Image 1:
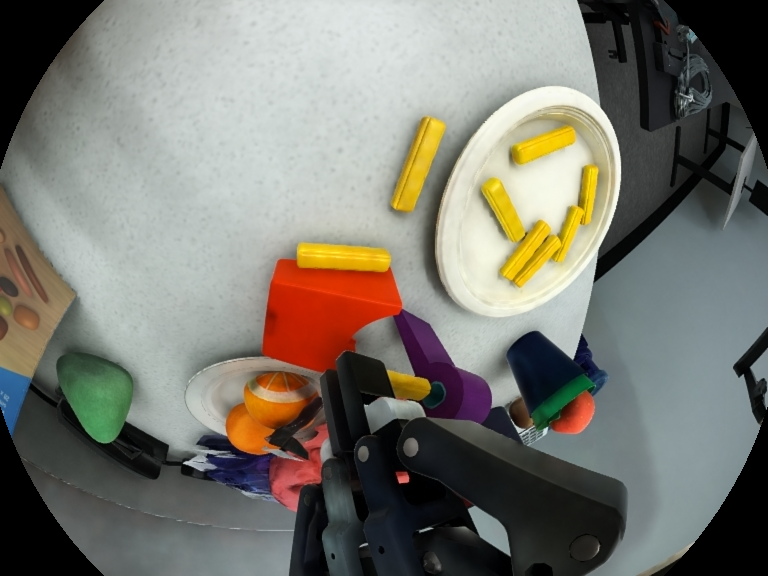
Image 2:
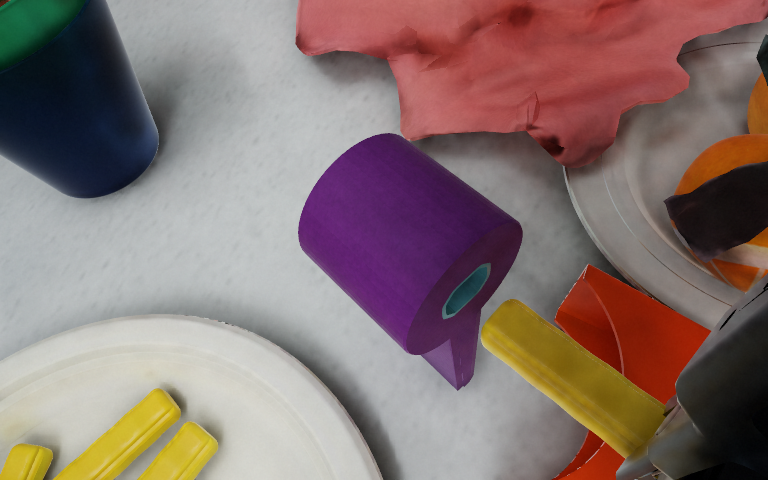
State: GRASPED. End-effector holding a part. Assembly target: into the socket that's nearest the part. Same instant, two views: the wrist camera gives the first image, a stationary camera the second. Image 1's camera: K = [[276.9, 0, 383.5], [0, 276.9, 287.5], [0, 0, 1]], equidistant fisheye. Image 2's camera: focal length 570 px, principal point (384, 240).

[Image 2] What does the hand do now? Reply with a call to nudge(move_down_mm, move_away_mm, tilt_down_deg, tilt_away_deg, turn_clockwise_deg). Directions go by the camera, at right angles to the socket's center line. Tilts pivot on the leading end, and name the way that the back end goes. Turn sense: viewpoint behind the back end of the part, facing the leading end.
nudge(-0.6, -2.2, 3, -1, 0)
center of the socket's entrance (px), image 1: (433, 395)
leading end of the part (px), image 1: (423, 389)
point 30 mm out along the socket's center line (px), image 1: (398, 386)
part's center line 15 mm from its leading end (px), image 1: (404, 386)
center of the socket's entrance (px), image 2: (466, 291)
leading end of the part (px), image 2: (493, 317)
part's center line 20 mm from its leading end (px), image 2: (568, 374)
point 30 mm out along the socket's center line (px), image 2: (574, 382)
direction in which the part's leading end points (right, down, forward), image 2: [-0.72, -0.55, 0.43]
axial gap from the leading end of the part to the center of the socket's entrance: 8.0 mm
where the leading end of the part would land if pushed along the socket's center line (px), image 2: (467, 295)
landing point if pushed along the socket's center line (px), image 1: (431, 391)
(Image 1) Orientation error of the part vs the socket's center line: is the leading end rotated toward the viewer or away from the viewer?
toward
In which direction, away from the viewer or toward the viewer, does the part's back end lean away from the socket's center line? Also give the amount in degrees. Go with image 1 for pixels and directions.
3° away
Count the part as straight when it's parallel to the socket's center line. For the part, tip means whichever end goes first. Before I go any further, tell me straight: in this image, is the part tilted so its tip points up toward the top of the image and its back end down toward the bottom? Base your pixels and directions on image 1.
Yes
